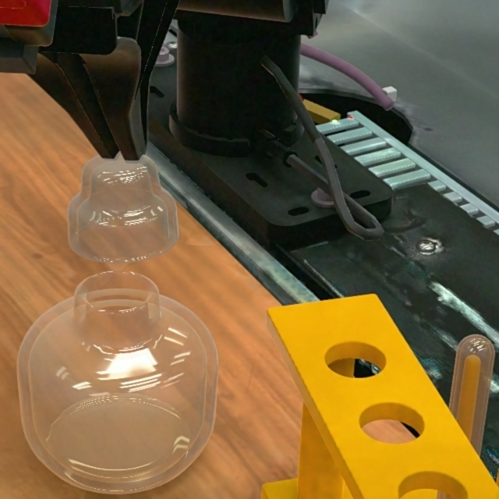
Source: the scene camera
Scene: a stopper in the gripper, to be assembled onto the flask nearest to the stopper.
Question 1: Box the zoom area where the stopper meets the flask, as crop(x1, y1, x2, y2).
crop(10, 90, 260, 340)
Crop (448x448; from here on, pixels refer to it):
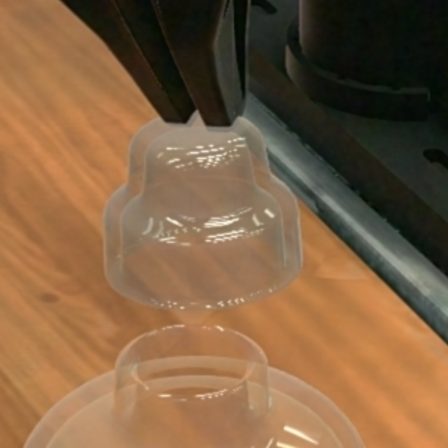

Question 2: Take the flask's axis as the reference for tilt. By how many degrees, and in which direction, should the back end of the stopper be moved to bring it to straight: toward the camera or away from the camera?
6.2°, toward the camera

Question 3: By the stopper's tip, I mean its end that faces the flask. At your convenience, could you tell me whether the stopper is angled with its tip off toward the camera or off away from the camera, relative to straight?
Toward

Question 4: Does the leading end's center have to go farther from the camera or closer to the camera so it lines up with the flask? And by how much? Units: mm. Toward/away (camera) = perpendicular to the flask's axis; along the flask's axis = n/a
0.6 mm closer

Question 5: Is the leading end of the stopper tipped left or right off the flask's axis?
Right

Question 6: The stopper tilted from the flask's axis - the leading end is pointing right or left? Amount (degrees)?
2.3 degrees right

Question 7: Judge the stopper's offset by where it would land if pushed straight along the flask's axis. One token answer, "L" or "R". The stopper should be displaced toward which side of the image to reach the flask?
L

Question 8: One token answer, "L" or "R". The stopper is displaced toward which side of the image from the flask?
R

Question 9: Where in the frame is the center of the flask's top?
[191, 359]

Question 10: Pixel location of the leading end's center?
[204, 269]

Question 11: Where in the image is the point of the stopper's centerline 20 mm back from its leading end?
[198, 176]

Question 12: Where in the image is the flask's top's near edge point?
[192, 401]

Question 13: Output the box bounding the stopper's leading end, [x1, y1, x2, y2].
[105, 228, 302, 313]

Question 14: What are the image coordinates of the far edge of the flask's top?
[190, 319]

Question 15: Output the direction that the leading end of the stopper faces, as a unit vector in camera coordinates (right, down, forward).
[0.02, 0.90, 0.44]

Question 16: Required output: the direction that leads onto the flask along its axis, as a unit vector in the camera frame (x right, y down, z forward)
[-0.03, 0.85, 0.53]

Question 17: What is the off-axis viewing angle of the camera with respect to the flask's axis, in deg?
56.4

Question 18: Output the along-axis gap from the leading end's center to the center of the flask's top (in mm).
20.9

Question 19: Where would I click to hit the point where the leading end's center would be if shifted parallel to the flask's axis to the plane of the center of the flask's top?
[205, 357]
